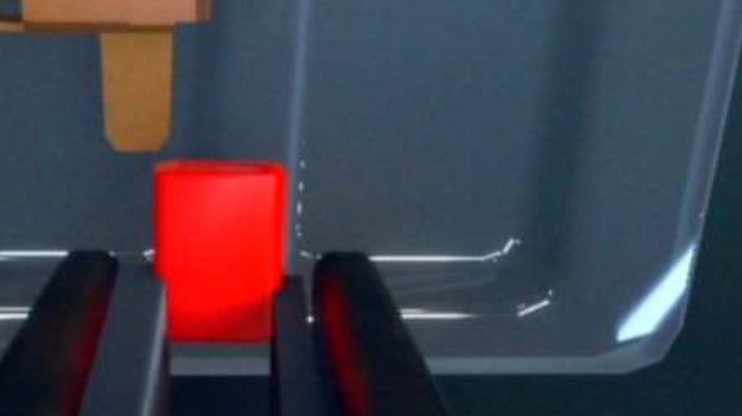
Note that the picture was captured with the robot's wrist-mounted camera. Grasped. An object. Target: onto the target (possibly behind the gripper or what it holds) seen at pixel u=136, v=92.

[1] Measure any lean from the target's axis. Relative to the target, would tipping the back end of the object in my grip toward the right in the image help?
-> Yes

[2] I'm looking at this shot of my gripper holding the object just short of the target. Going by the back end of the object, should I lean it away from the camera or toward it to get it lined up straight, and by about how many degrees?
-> Away from the camera, 5°

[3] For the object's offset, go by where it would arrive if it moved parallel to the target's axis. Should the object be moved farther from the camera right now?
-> No

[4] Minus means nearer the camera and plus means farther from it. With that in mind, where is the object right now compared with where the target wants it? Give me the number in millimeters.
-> +10 mm

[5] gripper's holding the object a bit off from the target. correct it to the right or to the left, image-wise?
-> to the left

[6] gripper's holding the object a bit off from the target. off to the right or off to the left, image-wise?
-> to the right
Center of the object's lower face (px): (218,241)
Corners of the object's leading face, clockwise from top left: (156,155), (282,158), (277,322), (156,320)
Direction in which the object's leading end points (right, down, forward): [0.00, -0.30, 0.95]
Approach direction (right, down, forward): [-0.14, -0.34, 0.93]
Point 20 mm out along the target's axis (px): (159,179)

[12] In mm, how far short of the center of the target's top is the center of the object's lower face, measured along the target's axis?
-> Hard to tell from nearly end-on: roughly 0 to 11 mm. A side view would help.
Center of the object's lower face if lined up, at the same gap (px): (140,106)
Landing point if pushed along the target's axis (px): (211,221)
